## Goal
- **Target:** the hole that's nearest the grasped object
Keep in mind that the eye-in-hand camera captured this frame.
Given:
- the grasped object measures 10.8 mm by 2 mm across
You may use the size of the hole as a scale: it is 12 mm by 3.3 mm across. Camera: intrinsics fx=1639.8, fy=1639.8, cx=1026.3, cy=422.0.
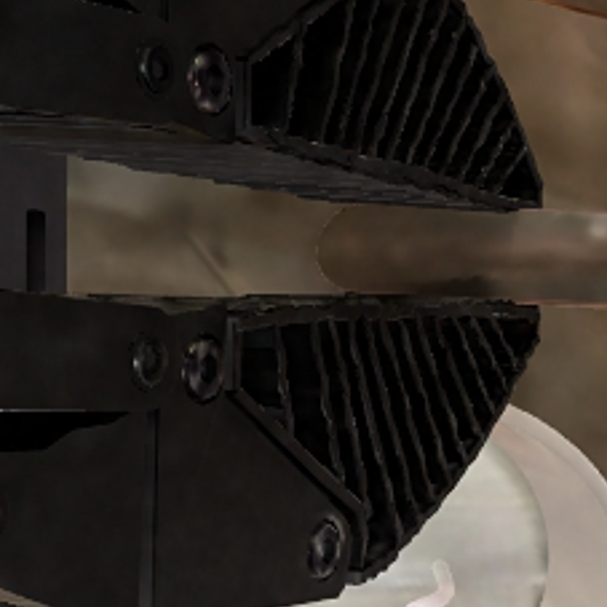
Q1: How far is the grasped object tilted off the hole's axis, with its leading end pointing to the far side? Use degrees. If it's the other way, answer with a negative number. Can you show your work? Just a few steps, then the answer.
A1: If it were straight, the grasped object would be seen about 61° from end-on
It's seen about 60° from end-on
Its tail end leans 61 - 60 = 1° to the near side, so its leading end points to the far side
=> 1
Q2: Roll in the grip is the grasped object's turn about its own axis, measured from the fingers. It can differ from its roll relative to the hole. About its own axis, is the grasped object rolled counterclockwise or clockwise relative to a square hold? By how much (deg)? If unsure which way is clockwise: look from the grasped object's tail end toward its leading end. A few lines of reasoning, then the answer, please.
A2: Across its leading end, its midline runs from (315, 278) to (323, 216)
Square in the fingers, that would run from (319, 279) to (320, 215)
So it's rolled about 11° clockwise
=> 11° clockwise
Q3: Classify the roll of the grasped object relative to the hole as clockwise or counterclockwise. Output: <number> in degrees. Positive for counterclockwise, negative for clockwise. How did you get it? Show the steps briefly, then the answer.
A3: Across its leading end, its midline runs from (315, 278) to (323, 216)
Matched to the hole, that would run from (318, 279) to (320, 215)
So it's rolled about 11° clockwise
=> -11
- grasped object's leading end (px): (319, 247)
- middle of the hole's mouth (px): (35, 261)
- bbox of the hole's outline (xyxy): [25, 208, 45, 313]
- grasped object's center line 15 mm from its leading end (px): (444, 252)
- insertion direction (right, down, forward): [-1.00, -0.03, 0.09]
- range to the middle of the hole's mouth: 22.4 cm
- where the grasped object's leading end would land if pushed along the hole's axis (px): (37, 240)
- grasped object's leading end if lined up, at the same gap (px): (318, 269)
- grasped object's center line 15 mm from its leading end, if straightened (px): (445, 250)
